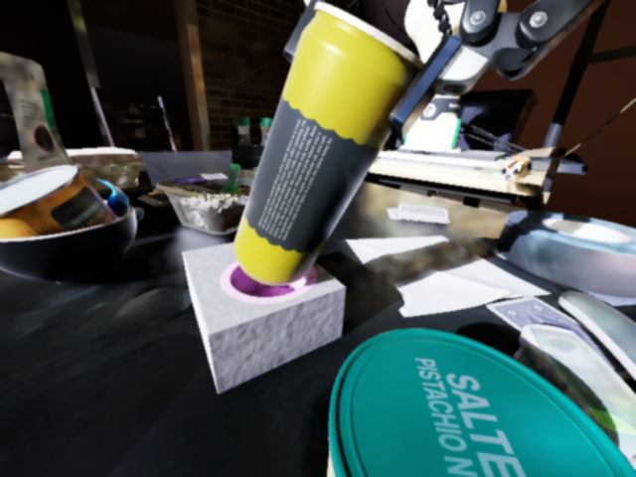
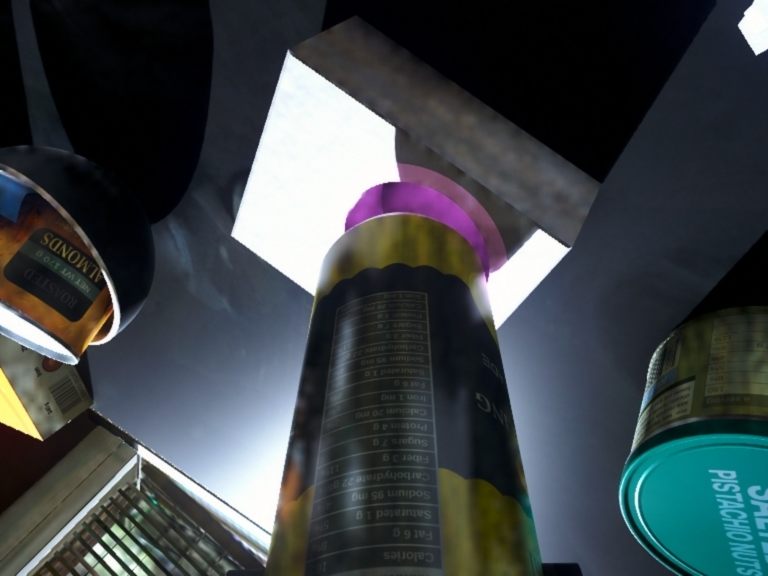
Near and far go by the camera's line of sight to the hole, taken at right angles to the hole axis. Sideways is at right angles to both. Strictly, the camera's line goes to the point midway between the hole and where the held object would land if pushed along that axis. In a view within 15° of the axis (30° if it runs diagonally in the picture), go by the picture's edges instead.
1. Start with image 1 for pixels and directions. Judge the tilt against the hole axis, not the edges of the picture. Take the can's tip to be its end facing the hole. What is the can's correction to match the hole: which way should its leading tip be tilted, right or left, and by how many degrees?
Right, 20 degrees

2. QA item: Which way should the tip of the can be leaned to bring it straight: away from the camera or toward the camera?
The tip should be leaned 17° toward the camera.

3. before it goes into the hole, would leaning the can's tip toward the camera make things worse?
no
